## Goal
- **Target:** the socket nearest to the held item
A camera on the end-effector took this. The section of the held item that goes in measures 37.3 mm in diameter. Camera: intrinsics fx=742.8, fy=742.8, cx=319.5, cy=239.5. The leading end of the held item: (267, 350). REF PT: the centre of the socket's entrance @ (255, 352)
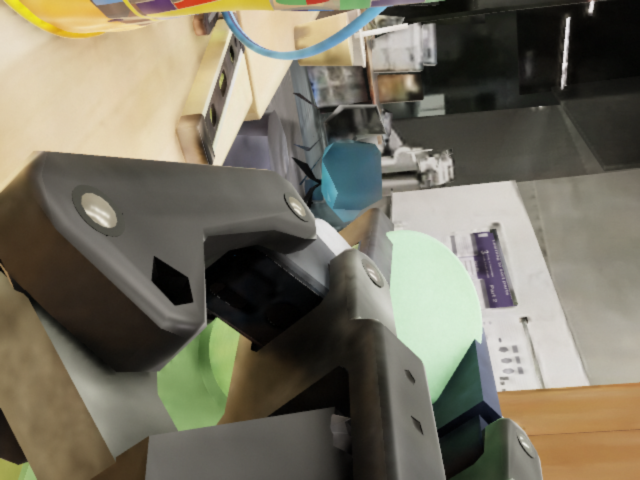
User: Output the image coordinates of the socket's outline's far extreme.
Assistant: (305, 348)

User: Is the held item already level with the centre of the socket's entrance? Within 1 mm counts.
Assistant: No

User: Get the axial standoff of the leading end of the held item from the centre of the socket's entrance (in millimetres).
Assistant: 8.2

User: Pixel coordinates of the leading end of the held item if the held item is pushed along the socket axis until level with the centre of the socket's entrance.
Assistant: (250, 352)

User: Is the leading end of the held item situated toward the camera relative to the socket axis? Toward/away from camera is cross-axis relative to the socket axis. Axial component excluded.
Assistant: Yes

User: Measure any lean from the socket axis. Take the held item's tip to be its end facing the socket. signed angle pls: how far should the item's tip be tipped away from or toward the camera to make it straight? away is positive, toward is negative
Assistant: -11°

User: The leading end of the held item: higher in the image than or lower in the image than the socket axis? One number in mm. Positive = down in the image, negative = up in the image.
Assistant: -0.4
